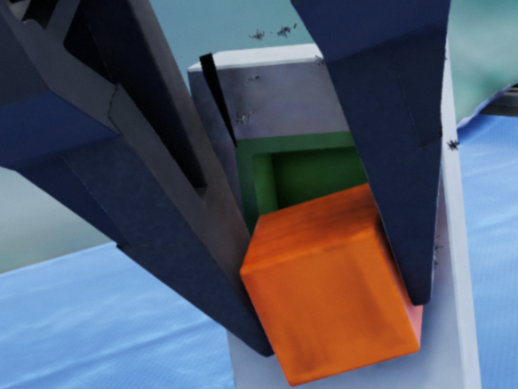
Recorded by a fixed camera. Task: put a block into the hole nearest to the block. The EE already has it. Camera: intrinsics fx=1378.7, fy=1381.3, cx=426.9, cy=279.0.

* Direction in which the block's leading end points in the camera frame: [0.03, -0.44, 0.90]
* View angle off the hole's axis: 19°
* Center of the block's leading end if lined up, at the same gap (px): (320, 220)
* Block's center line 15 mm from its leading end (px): (335, 288)
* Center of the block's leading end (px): (342, 253)
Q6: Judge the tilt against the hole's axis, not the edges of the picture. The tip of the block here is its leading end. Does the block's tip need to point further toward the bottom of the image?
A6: Yes
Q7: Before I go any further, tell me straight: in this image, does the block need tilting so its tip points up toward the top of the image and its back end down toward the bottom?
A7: No
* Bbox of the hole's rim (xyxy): [250, 143, 399, 282]
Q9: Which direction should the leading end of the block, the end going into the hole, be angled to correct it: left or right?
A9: right
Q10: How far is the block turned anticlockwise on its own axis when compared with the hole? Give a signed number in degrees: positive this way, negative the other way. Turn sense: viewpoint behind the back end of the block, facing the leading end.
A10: 12
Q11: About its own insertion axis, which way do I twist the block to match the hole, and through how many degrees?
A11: Clockwise, through 12 degrees.
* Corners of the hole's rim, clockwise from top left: (250, 153), (384, 143), (399, 274), (268, 282)
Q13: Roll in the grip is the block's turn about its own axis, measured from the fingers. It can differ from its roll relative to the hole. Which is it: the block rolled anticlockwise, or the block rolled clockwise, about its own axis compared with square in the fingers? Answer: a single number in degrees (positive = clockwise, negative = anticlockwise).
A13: -1
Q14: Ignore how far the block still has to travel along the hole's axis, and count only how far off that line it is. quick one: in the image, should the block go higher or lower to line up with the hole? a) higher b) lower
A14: a
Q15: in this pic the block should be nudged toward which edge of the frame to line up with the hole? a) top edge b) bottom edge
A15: a
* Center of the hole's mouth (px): (325, 214)
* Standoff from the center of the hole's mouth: 4.3 mm
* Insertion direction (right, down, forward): [0.13, -0.29, 0.95]
